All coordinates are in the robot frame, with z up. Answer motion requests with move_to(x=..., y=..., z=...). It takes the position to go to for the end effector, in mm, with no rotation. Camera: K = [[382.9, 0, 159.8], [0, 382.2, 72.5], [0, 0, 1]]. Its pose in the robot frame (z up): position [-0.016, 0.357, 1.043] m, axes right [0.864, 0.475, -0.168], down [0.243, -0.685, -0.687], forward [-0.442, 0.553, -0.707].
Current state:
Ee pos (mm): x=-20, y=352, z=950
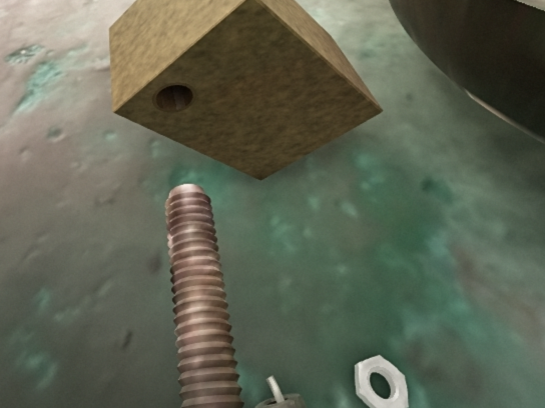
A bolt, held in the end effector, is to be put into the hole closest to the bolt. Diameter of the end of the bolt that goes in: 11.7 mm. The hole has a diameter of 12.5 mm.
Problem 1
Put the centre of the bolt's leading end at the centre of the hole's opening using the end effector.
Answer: move_to(x=-40, y=382, z=946)
